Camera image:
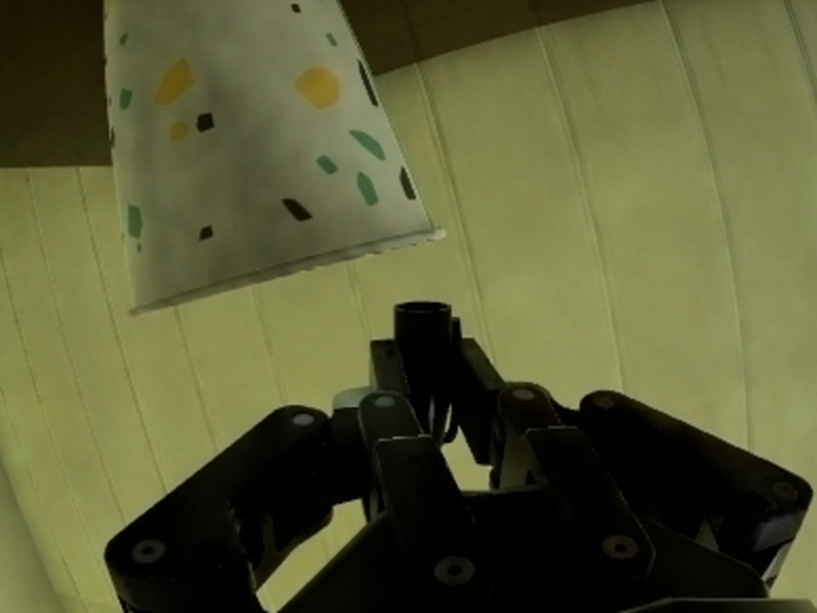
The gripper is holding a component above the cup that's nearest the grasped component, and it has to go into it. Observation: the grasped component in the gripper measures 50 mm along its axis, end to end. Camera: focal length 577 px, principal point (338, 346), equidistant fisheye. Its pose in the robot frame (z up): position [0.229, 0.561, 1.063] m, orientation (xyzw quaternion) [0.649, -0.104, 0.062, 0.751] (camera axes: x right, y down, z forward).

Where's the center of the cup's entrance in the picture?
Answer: (283, 275)
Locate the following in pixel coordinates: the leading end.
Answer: (422, 306)
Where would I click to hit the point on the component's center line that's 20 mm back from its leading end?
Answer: (422, 372)
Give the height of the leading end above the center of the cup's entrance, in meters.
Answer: 0.0180
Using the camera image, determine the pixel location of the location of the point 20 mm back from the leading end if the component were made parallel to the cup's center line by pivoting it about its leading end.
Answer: (437, 372)
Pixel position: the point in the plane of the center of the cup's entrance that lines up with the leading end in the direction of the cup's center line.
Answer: (408, 245)
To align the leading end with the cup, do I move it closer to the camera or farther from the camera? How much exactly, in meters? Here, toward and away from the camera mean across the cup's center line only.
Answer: Unclear from this view: somewhere between 0.0180 m closer and 0.0030 m farther. A closer look or another angle would help.
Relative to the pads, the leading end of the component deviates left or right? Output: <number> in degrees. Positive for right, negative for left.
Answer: 0
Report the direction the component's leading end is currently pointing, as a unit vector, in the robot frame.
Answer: [0.20, 0.10, -0.97]
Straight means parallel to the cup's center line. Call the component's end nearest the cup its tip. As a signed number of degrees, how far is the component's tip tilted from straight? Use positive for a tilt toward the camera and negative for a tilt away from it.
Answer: +6°
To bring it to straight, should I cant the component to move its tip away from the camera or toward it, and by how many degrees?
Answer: Tip away from the camera, 6°
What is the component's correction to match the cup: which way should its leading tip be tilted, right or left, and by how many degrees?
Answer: Left, 12 degrees
